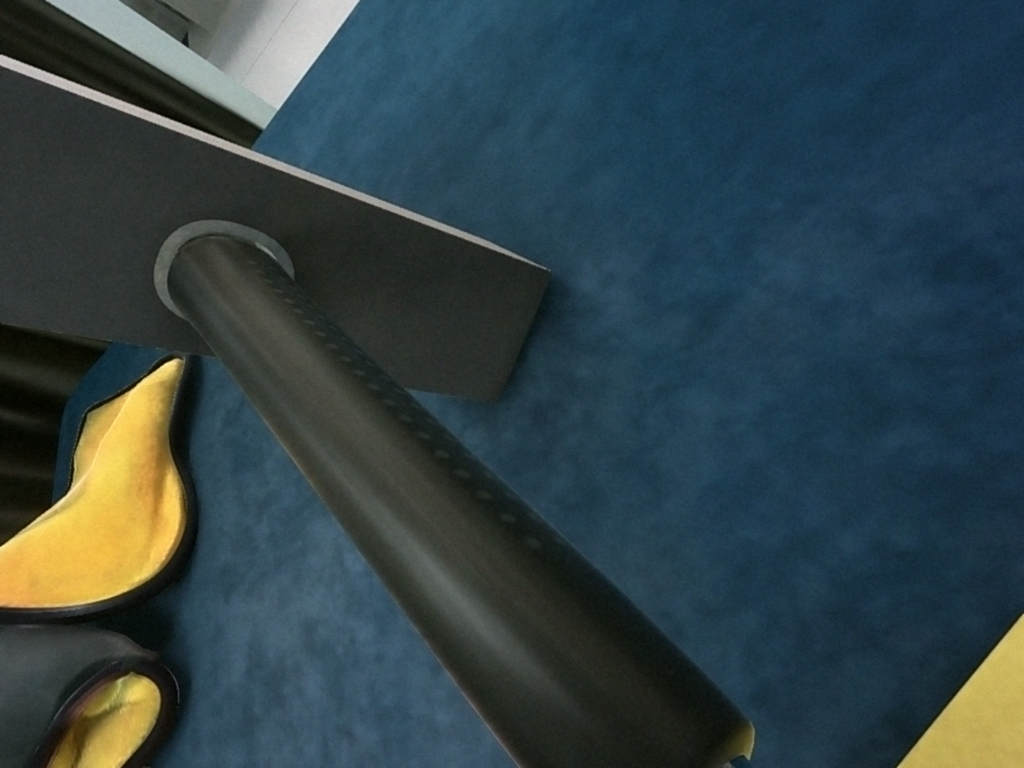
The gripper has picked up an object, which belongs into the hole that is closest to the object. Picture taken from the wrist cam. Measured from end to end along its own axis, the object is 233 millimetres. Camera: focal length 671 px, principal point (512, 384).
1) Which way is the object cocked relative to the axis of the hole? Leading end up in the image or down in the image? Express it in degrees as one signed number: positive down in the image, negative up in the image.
-4

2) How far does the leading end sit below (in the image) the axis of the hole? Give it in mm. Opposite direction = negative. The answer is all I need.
-3.1

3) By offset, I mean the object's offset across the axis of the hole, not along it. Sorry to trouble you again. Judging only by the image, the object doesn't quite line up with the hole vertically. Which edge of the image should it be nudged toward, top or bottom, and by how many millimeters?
Bottom, 3.1 mm

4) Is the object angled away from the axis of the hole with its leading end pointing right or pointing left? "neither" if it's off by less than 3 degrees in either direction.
neither

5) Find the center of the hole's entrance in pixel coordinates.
(228, 278)

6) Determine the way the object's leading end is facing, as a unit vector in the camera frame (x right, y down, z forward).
[-0.60, -0.46, 0.65]

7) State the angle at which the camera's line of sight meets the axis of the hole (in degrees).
23

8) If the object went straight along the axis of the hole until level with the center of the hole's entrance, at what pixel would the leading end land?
(213, 267)

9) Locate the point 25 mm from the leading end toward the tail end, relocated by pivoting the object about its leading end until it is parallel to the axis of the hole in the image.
(260, 318)
